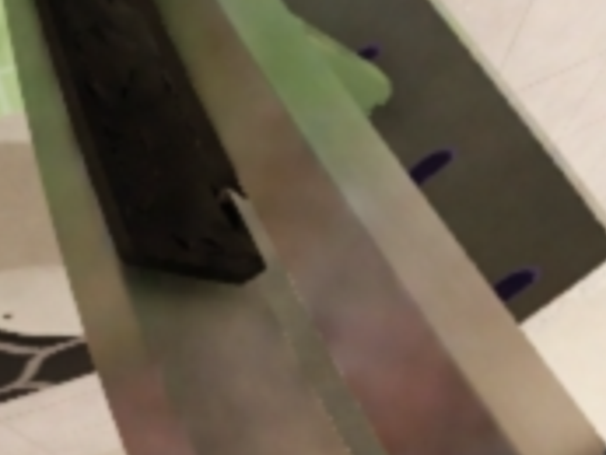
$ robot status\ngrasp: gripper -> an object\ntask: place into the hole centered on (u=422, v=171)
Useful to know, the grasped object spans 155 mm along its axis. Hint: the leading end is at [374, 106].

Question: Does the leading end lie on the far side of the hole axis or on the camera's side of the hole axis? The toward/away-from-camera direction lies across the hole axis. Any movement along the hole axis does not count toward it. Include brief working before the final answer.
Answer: Leading end at [374, 106], hole at [422, 171]
Gap along the axis ≈ 18.5 mm
Pushed straight in, it lands at [406, 123]
Its miss has a component of 36.0 px away from the camera
Scale that way ≈ 3.76 px/mm
Offset = 36.0 / 3.76 = 9.6 mm
=> far side

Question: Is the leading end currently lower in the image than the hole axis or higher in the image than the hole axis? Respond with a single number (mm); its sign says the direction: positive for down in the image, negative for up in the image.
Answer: -8.4

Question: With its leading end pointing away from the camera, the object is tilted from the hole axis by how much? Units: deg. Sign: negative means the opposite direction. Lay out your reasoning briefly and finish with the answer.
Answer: If it were straight, the object would be seen about 29° from end-on
It's seen about 32° from end-on
Its back end leans 32 - 29 = 3° away from the camera, so its leading end points towards the camera
=> -3

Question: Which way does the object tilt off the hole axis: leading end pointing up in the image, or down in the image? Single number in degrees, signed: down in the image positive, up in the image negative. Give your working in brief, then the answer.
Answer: Leading end at [374, 106]
10 mm back along its center line: [353, 92]
If it were straight, that would be at [355, 94]
The difference has a component of 1.5 px up in the image
At about 4.74 px/mm, that's 1.5 / 4.74 = 0.3 mm
Its back end leans asin(0.3 / 10) = 2° that way, so its leading end points down in the image
=> 2
